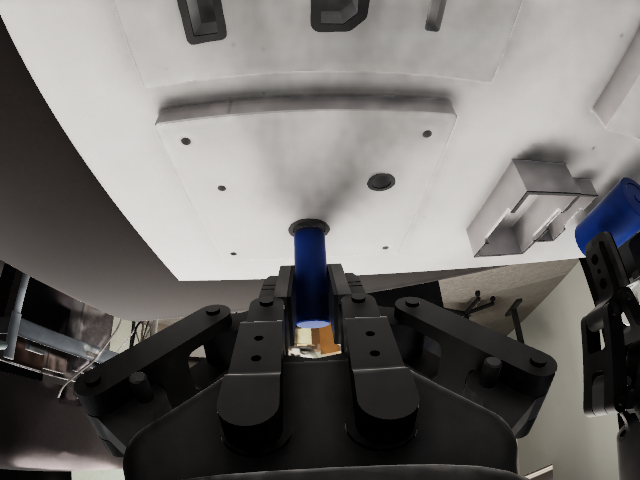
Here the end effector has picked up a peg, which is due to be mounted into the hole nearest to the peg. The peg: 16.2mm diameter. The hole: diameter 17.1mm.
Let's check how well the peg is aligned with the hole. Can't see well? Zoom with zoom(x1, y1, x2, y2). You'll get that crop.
zoom(230, 210, 380, 360)
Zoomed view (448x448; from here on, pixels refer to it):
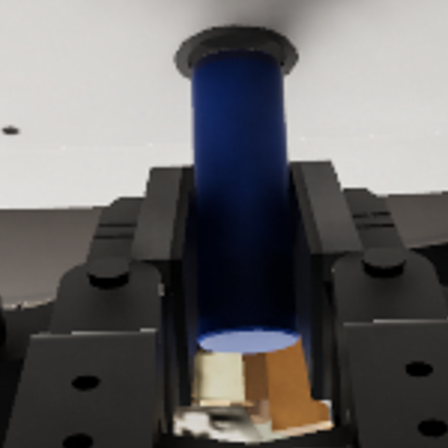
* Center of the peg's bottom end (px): (236, 69)
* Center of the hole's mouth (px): (236, 60)
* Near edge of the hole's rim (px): (235, 33)
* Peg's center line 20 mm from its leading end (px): (241, 173)
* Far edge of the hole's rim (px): (237, 84)
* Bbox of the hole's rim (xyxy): [187, 33, 285, 84]
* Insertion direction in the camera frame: [-0.05, -0.87, 0.49]
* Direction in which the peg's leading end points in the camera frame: [-0.05, -0.88, 0.47]
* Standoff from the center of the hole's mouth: 0.4 mm
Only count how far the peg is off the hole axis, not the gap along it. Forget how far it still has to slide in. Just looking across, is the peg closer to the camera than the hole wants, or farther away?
farther away
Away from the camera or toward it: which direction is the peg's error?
Away from the camera.
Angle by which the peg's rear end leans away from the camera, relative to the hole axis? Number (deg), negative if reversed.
1.7
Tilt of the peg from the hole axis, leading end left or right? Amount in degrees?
0.1° right
